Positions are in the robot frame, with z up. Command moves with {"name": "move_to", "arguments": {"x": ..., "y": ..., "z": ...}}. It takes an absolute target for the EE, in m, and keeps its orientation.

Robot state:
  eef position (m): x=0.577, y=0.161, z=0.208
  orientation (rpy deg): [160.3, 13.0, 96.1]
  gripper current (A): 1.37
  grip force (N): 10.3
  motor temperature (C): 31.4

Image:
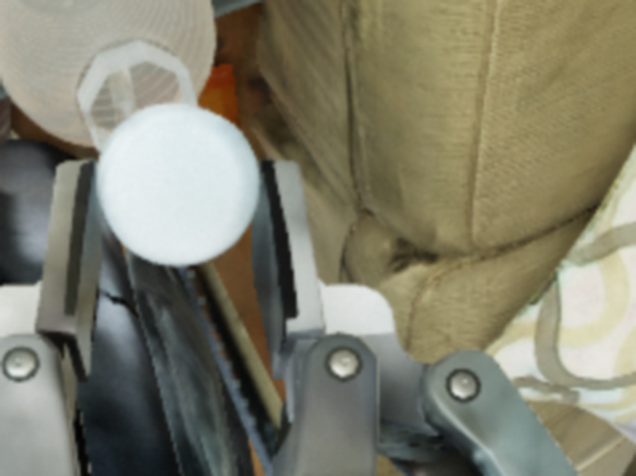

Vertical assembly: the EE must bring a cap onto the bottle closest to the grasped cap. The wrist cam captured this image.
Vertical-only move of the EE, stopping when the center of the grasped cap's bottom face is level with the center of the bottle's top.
{"name": "move_to", "arguments": {"x": 0.577, "y": 0.161, "z": 0.199}}

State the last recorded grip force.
10.3 N
